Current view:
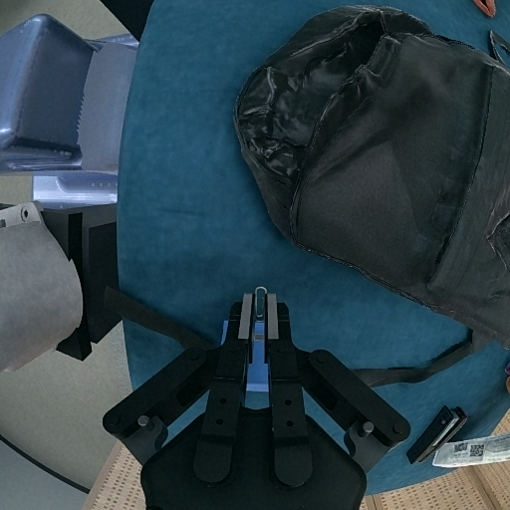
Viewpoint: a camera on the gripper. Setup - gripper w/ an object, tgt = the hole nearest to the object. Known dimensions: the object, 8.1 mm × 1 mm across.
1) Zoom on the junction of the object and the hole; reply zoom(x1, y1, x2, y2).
zoom(190, 270, 290, 370)
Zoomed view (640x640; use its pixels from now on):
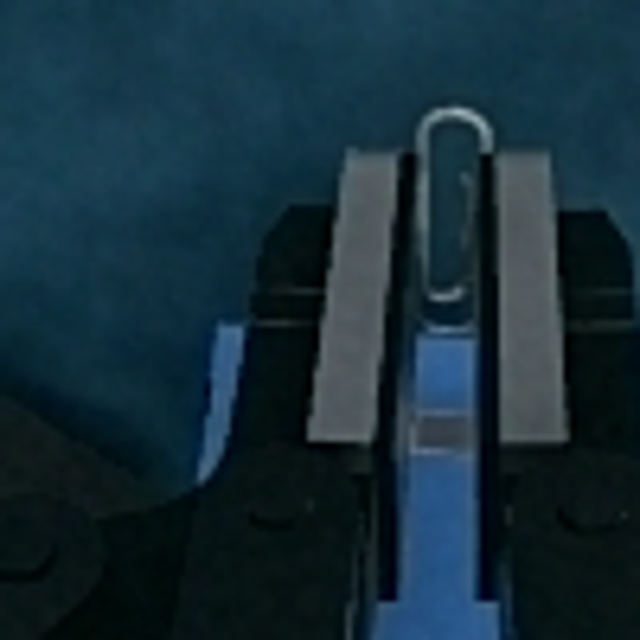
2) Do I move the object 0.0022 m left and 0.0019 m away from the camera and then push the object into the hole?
Not yet. That move goes the wrong way. Swing the object's back end 14 deg towards the camera, pivoting on its leading end. Move the object 0.0022 m right and 0.0019 m away from the camera. Then slide it straight in.
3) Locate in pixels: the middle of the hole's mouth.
[461, 434]
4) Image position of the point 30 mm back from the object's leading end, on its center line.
[449, 108]
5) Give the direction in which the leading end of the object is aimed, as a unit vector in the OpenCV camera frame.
[0.01, 0.85, 0.52]
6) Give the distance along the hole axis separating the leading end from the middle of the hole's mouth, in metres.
0.0281 m
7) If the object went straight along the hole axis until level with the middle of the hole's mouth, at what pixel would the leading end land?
[441, 447]
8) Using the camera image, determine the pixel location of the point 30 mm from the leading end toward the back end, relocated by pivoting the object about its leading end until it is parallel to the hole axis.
[456, 170]
